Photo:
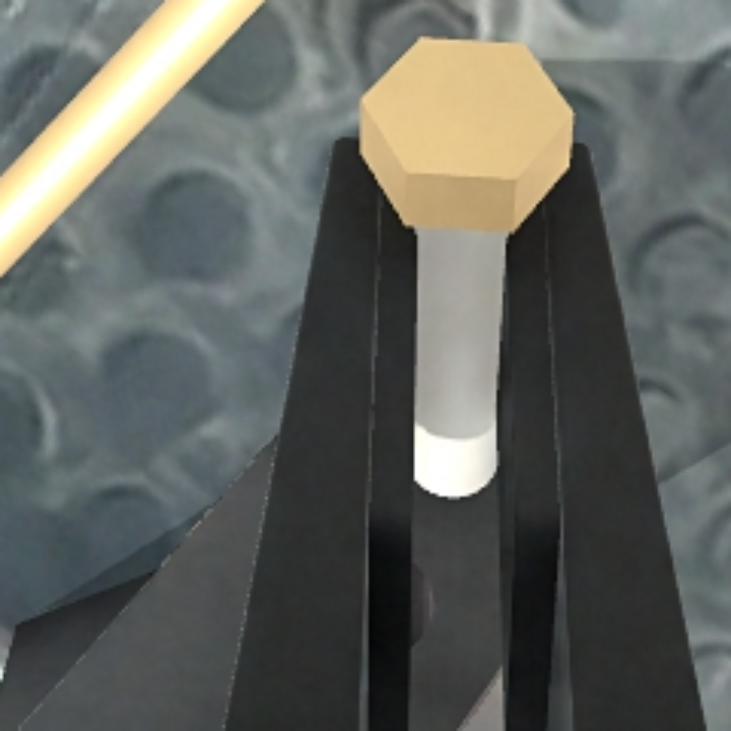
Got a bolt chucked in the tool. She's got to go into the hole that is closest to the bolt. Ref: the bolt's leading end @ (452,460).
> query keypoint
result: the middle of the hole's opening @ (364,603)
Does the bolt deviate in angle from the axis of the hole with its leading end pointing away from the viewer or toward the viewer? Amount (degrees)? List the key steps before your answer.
If it were straight, the bolt would be seen about 39° from end-on
It's seen about 34° from end-on
Its tail end leans 39 - 34 = 5° toward the viewer, so its leading end points away from the viewer
Final answer: Away, 5 degrees
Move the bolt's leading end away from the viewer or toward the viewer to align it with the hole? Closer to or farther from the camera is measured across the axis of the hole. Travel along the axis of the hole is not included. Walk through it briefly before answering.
Leading end at (452,460), hole at (364,603)
Gap along the axis ≈ 13.6 mm
Pushed straight in, it lands at (448,554)
Its miss has a component of 50.5 px away from the viewer
Scale that way ≈ 9.17 px/mm
Offset = 50.5 / 9.17 = 5.5 mm
Final answer: Toward
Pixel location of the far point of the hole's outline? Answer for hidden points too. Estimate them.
(366,545)
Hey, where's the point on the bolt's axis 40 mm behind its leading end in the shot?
(464,159)
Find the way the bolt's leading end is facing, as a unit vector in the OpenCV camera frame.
[-0.03, 0.73, 0.68]
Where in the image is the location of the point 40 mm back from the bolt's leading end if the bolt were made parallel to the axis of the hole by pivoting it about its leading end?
(467,130)
